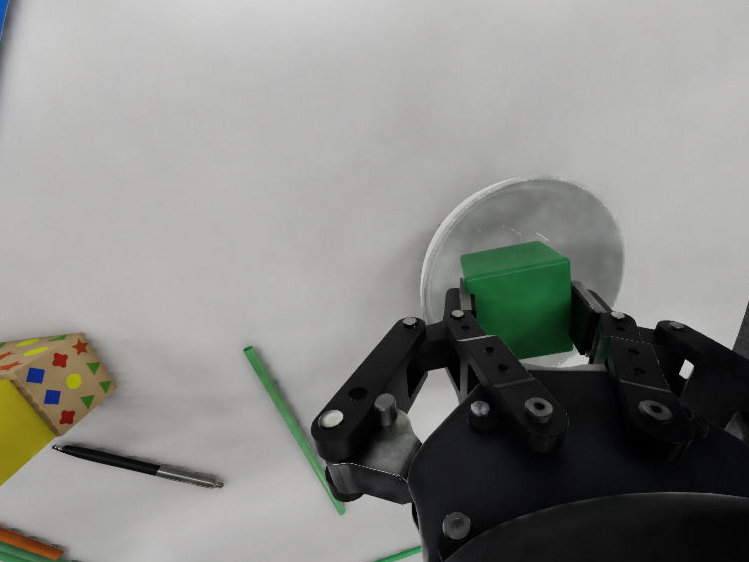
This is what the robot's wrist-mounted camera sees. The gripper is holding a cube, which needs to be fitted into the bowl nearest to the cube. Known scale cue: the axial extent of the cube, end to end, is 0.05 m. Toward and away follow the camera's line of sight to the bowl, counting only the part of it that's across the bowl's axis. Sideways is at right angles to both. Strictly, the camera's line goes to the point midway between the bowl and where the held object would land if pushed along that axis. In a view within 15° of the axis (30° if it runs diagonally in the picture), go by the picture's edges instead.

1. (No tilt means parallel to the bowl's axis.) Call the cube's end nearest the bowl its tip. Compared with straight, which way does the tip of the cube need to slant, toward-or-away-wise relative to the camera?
Toward the camera
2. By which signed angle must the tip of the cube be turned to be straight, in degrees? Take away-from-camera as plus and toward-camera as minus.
-12°
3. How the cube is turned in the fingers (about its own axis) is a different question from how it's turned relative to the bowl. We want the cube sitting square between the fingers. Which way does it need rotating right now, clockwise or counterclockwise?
It needs rotating clockwise, by 11°.
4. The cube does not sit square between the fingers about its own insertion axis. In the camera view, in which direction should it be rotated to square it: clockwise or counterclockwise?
Clockwise
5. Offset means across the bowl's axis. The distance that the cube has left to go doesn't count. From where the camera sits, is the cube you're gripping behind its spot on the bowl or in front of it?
In front
